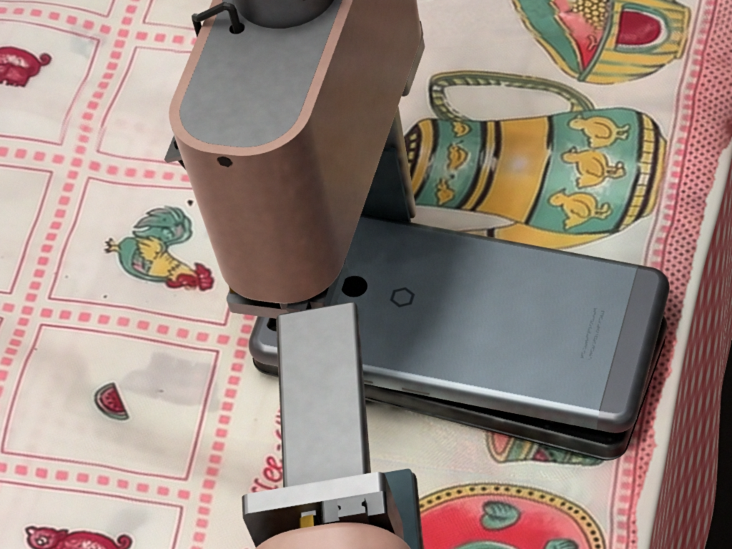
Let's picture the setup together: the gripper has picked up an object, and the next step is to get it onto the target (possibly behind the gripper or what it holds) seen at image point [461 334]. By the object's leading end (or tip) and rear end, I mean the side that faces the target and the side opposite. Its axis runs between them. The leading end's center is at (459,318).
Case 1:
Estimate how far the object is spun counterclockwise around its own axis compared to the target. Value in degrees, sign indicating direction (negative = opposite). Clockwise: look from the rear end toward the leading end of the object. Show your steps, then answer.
Across its leading end, its midline runs from (271,281) to (653,355)
Matched to the target, that would run from (275,272) to (650,364)
So it's rolled about 3° counterclockwise
Answer: 3

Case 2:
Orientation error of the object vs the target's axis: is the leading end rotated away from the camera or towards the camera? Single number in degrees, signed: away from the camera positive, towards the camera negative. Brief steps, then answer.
If it were straight, the object would be seen about 40° from end-on
It's seen about 36° from end-on
Its rear end leans 40 - 36 = 4° towards the camera, so its leading end points away from the camera
Answer: 4

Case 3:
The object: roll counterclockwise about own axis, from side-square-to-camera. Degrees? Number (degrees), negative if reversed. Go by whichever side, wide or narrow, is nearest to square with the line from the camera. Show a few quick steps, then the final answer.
Across its leading end, its midline runs from (271,281) to (653,355)
Square to the camera, that would run from (263,324) to (656,311)
So it's rolled about 16° clockwise
Answer: -16

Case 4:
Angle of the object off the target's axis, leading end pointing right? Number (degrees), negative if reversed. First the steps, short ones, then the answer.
Leading end at (459,318)
10 mm back along its center line: (459,302)
If it were straight, that would be at (460,301)
The difference has a component of 0.7 px left
At about 2.63 px/mm, that's 0.7 / 2.63 = 0.3 mm
Its rear end leans asin(0.3 / 10) = 2° that way, so its leading end points right
Answer: 2
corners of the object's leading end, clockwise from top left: (298,206), (673,276), (632,437), (243,360)
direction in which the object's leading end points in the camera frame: [0.05, 0.60, 0.80]
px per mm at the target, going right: 2.6
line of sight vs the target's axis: 40 deg
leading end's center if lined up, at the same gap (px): (461,319)
